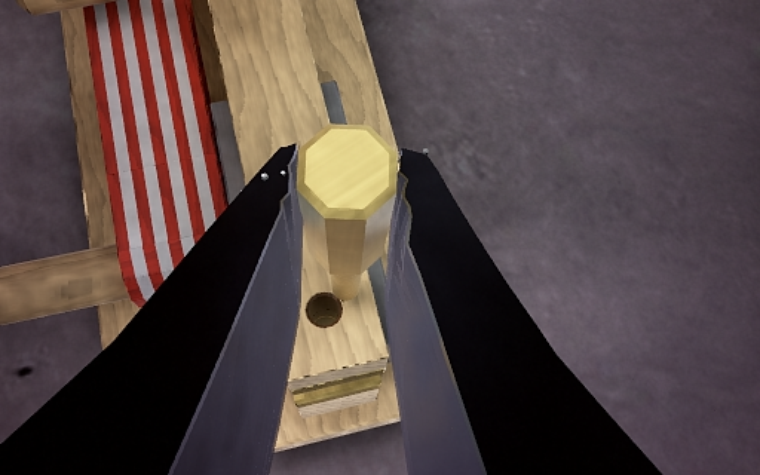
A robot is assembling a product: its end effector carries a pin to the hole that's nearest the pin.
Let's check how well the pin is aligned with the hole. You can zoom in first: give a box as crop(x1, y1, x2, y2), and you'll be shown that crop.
crop(250, 220, 400, 370)
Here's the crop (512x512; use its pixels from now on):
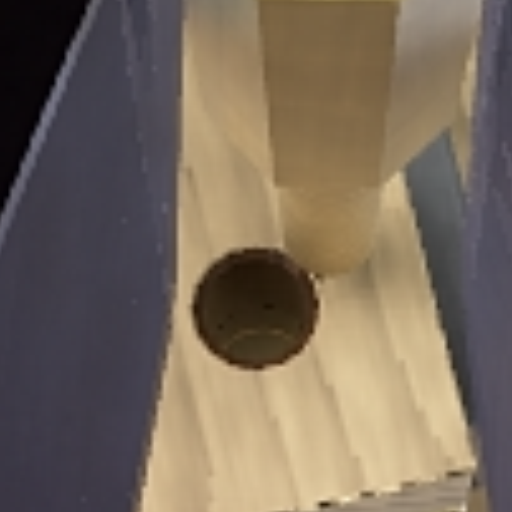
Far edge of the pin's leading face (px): [327, 185]
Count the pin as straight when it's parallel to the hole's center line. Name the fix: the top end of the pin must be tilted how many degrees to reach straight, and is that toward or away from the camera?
6 degrees away from the camera
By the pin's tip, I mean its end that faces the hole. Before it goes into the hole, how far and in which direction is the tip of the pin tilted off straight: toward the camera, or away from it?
6° away from the camera
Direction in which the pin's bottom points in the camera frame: [-0.05, 0.24, 0.97]
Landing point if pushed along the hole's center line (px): [329, 235]
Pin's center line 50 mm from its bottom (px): [332, 25]
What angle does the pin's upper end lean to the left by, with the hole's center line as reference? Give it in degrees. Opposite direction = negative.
0
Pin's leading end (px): [329, 232]
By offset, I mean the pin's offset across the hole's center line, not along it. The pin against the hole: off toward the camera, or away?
away
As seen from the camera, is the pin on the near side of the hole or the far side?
far
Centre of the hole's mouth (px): [255, 307]
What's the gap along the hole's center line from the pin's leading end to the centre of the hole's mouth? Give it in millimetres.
Unclear when looking along the axis: roughly 0 to 11 mm. A look from the side would settle it.
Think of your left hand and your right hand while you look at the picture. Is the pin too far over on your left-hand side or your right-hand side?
It's too far over on the right-hand side.
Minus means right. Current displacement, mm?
-5 mm
